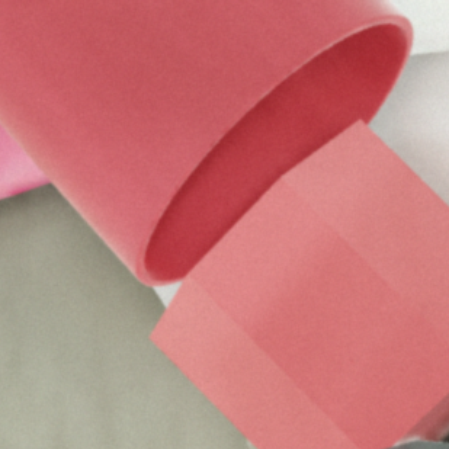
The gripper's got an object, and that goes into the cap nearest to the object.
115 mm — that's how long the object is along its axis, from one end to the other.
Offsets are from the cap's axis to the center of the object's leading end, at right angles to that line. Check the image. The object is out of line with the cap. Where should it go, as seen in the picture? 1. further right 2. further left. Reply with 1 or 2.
1

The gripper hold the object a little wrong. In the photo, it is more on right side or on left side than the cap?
Left side

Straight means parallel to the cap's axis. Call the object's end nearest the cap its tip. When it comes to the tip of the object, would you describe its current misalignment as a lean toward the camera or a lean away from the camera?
Toward
